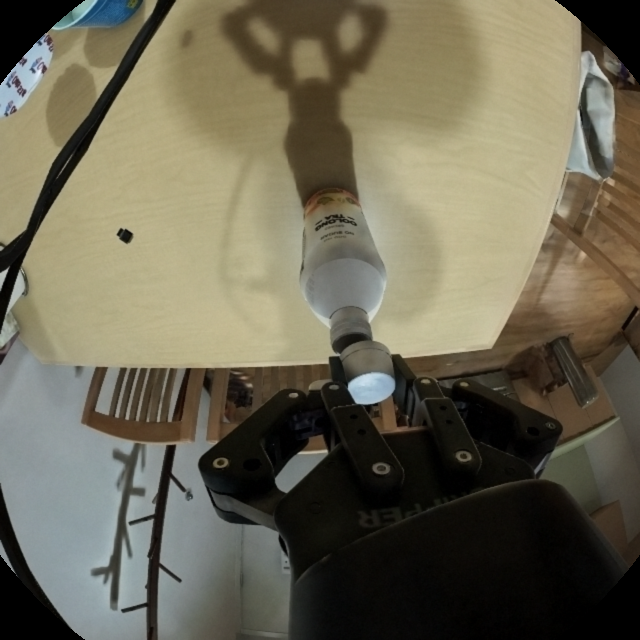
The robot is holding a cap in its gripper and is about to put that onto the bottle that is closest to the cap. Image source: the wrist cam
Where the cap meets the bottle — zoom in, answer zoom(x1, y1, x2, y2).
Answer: zoom(290, 310, 400, 420)
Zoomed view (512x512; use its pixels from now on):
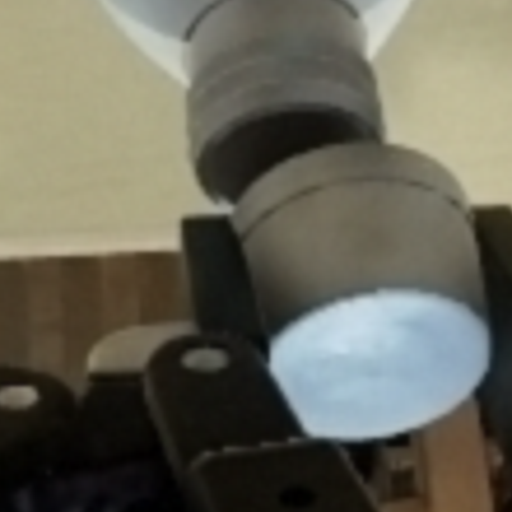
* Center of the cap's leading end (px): x=347, y=233
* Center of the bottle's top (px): x=290, y=165
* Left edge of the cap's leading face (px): x=224, y=254
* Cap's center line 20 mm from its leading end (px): x=370, y=351
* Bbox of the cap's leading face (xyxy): [224, 140, 469, 315]
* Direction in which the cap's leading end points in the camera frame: [-0.02, -0.60, 0.80]
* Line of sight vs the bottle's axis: 51 deg
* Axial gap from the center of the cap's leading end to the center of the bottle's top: 8 mm
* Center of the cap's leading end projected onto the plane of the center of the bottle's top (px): x=340, y=186
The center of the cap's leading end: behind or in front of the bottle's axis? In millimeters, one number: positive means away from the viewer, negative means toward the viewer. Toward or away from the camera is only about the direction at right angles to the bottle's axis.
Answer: 6
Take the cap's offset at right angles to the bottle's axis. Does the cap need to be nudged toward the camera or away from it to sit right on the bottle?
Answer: Toward it
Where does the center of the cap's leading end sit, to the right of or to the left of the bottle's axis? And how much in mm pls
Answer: Right, 6 mm
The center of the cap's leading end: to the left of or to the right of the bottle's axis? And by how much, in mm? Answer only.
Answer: Right, 6 mm
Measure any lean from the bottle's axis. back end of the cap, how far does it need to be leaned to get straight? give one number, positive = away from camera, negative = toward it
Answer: +8°
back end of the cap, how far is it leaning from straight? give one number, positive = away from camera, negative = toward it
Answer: -8°
